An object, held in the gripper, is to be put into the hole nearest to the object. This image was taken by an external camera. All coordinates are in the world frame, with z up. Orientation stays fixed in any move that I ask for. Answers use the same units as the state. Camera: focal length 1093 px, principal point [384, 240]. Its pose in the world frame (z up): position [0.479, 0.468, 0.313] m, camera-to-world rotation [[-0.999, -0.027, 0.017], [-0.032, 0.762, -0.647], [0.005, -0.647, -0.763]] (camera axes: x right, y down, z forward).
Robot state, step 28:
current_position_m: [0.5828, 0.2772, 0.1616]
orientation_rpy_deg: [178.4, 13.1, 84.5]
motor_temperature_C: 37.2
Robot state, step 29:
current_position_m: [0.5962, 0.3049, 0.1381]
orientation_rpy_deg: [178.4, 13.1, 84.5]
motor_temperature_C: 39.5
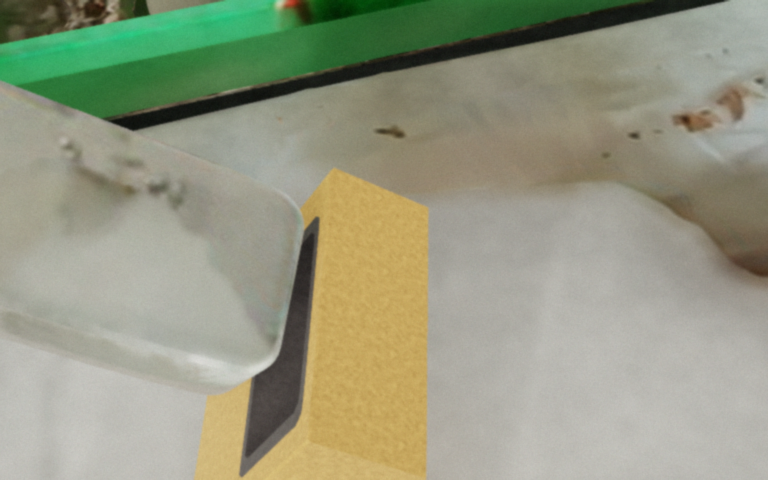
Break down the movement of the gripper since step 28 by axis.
[0.0134, 0.0277, -0.0235]

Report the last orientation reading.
[178.4, 13.1, 84.5]

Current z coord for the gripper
0.1381 m
